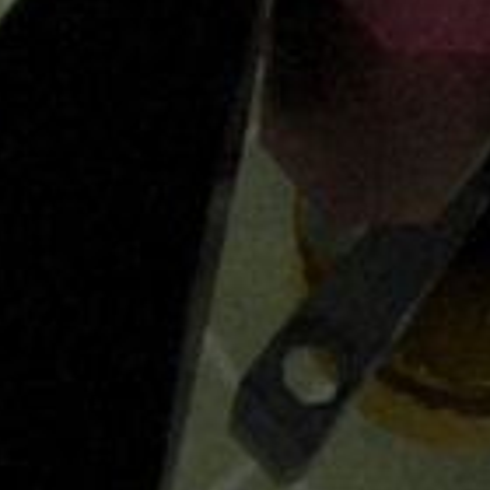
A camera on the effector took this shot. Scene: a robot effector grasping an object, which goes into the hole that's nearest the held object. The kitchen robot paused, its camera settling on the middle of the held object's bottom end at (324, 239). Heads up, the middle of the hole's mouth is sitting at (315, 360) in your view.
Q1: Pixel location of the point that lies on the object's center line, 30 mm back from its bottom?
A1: (385, 68)

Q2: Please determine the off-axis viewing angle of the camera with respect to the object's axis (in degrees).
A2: 19°

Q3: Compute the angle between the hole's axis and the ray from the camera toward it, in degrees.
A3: 19°

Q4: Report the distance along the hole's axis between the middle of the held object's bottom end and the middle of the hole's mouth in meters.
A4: 0.029 m

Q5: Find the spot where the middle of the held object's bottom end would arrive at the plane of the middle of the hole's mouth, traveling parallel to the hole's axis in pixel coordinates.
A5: (283, 372)

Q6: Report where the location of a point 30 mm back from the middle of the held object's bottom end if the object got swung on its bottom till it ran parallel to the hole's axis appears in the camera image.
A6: (388, 32)

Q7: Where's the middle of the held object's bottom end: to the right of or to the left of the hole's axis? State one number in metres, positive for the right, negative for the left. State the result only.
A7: -0.003

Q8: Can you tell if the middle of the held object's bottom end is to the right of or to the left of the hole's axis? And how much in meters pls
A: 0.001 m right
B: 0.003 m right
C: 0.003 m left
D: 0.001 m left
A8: C

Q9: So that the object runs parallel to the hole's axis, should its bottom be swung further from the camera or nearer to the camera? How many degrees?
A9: nearer, 4°

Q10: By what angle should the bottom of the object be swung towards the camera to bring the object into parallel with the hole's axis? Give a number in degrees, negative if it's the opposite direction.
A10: 4

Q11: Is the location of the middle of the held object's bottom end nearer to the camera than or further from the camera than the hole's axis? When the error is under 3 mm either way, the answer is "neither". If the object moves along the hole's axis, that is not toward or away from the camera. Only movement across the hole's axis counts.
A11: neither
